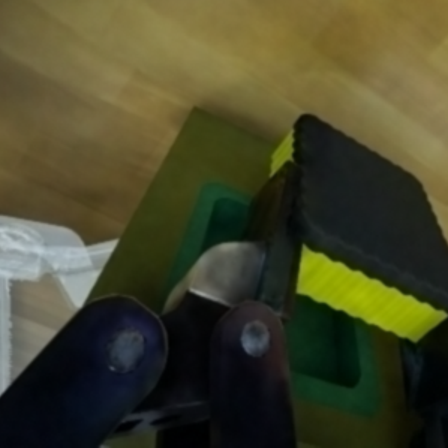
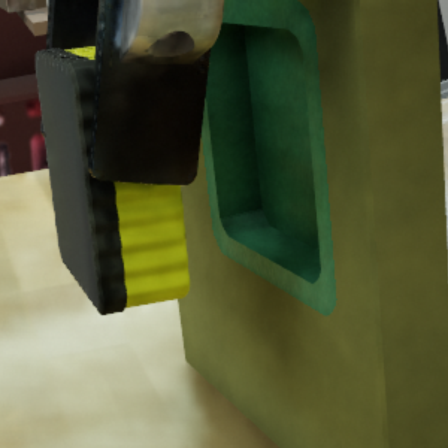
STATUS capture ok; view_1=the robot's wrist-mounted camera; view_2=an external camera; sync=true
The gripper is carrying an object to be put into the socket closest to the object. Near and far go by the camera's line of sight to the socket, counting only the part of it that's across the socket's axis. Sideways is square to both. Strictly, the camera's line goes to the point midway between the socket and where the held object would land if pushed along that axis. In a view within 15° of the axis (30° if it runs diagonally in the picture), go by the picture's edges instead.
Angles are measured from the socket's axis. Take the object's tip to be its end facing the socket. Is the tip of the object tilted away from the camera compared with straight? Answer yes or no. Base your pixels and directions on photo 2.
no
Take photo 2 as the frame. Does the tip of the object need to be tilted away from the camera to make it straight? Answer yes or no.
yes
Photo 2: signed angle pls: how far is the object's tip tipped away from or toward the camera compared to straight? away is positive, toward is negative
-4°
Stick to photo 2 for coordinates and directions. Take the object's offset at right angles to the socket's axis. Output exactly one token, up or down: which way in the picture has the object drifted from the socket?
up
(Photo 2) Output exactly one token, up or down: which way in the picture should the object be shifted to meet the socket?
down
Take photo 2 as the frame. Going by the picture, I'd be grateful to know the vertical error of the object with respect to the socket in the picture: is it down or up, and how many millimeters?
Up, 1.0 mm
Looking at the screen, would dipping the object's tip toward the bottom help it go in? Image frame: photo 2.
No
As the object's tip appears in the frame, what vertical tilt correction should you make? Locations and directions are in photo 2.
Tip tilted up
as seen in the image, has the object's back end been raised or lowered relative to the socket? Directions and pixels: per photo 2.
it's been raised.
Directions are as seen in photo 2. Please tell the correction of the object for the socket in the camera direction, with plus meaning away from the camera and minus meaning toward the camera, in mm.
-7.4 mm
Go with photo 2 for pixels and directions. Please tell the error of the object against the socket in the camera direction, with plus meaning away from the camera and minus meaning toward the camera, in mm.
+7.4 mm
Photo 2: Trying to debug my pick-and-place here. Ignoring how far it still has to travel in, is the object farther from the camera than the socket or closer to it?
Farther
